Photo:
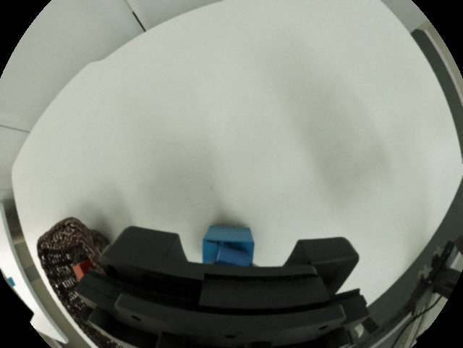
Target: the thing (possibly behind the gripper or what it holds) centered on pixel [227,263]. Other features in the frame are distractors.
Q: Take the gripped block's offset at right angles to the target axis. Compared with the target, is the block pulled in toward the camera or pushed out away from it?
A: Pulled in
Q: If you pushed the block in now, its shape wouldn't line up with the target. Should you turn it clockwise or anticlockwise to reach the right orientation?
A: Turn it anticlockwise.
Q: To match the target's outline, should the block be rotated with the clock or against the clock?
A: against
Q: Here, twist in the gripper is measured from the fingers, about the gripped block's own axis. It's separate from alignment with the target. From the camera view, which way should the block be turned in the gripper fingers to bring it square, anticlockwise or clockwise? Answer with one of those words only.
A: anticlockwise
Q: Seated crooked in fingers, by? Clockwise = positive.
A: +12°
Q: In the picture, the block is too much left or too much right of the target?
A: Too much right
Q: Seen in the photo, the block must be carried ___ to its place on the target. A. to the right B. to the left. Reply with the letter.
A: B
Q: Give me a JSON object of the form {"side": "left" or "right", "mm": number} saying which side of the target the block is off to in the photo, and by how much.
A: {"side": "right", "mm": 4.2}
